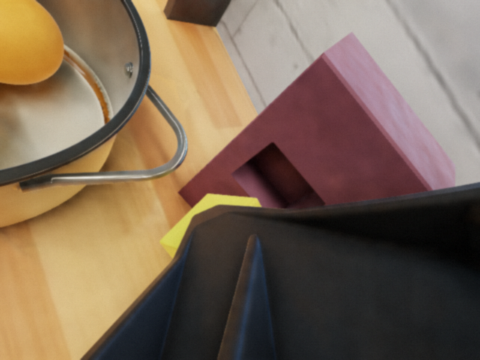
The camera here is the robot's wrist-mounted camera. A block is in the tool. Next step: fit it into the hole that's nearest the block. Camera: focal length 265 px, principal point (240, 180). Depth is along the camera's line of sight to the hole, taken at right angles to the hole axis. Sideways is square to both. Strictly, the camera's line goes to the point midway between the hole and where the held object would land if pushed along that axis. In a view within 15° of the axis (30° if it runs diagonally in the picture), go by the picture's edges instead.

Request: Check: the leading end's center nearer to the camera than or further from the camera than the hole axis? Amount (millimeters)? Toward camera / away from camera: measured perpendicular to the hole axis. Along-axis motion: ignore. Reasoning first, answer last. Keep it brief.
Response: Leading end at (245, 222), hole at (273, 187)
Gap along the axis ≈ 17.8 mm
Pushed straight in, it lands at (265, 196)
Its miss has a component of 11.8 px further from the camera
Scale that way ≈ 1.51 px/mm
Offset = 11.8 / 1.51 = 7.8 mm
Answer: Further, 7.8 mm

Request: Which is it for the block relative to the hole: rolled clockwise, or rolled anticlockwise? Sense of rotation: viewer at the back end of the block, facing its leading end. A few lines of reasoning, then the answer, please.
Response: Across its leading end, its midline runs from (229, 194) to (259, 246)
Matched to the hole, that would run from (221, 196) to (269, 247)
So it's rolled about 24° clockwise
Answer: Clockwise

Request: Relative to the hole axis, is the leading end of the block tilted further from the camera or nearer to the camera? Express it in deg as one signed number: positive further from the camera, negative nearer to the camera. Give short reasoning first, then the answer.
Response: If it were straight, the block would be seen about 56° from end-on
It's seen about 63° from end-on
Its back end leans 63 - 56 = 7° further from the camera, so its leading end points nearer to the camera
Answer: -7

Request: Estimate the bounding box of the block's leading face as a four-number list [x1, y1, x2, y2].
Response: [207, 192, 287, 253]

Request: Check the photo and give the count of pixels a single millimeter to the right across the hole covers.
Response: 2.3

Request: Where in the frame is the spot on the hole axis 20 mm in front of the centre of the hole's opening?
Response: (250, 217)

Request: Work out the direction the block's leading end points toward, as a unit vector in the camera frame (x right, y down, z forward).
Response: [0.58, -0.61, 0.54]

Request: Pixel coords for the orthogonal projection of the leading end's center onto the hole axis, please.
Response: (253, 213)
